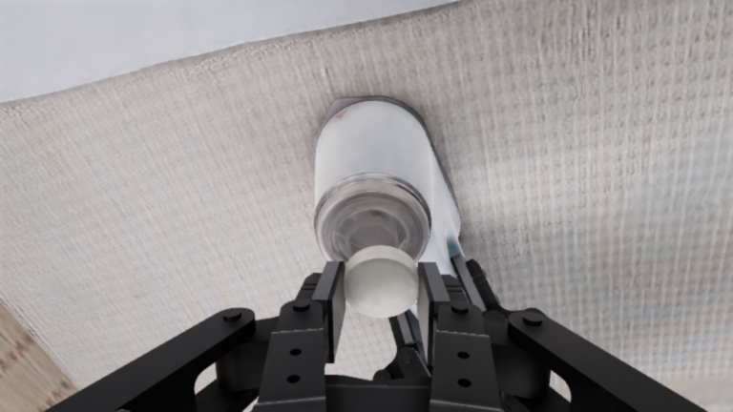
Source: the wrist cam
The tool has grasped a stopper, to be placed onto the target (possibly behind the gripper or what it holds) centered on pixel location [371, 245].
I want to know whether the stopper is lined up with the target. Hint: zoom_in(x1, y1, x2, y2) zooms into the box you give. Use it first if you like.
zoom_in(320, 190, 460, 330)
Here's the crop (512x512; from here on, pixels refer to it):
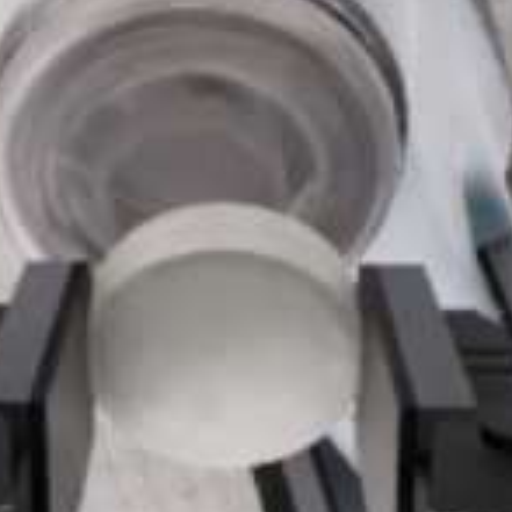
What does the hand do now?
Move the stopper 4 mm to the left and 2 mm nearer to the camera. Then push it straight on.
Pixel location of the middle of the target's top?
(190, 203)
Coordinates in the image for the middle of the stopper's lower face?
(223, 315)
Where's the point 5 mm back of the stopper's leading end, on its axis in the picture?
(223, 344)
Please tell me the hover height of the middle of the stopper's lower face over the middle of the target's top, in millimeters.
18 mm
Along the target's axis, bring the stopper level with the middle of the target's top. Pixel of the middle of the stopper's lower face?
(223, 219)
